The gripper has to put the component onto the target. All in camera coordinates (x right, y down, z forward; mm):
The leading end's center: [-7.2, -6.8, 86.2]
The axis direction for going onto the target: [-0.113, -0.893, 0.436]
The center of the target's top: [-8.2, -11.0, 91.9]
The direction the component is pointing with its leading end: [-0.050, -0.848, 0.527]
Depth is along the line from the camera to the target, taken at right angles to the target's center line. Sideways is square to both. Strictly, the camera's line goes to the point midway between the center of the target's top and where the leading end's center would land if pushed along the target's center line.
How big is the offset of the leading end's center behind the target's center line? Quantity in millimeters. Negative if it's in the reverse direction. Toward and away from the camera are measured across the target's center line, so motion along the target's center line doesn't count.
-3.3

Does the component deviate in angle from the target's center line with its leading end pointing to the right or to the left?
right

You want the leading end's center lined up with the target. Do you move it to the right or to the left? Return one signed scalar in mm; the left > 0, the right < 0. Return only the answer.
+0.2

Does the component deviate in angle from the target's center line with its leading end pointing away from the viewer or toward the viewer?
away
